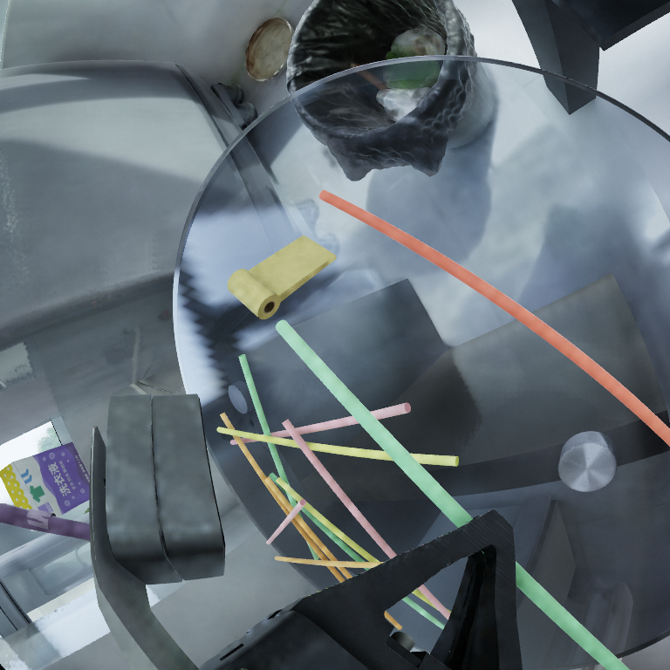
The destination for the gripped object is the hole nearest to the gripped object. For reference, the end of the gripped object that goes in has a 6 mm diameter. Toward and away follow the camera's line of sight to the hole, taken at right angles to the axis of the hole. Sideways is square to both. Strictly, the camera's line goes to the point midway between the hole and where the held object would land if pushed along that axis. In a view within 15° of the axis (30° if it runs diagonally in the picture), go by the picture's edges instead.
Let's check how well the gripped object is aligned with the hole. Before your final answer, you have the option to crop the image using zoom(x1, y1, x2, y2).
zoom(200, 260, 330, 390)
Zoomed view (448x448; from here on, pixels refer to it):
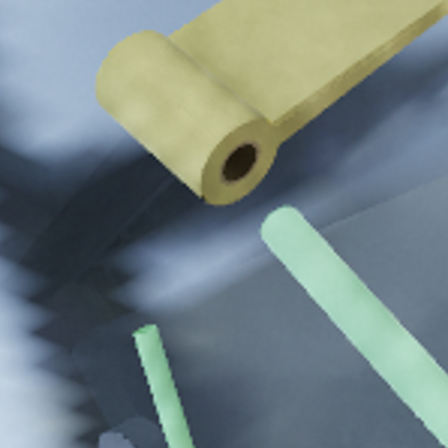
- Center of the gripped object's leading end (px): [279, 224]
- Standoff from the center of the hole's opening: 17.9 mm
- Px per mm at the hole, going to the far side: 3.7

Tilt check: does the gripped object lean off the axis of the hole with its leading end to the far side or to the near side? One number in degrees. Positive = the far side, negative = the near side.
6
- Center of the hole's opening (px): [240, 163]
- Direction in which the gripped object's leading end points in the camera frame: [-0.62, -0.61, 0.49]
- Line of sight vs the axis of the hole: 56 degrees
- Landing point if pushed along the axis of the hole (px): [197, 153]
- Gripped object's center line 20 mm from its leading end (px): [364, 320]

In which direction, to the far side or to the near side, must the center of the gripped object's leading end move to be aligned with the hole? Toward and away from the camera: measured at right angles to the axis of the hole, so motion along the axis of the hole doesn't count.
Far side

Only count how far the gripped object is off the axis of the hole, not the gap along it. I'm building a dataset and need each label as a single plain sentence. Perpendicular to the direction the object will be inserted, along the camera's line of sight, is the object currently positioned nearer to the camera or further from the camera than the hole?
It is positioned nearer to the camera.
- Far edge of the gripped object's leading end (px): [289, 233]
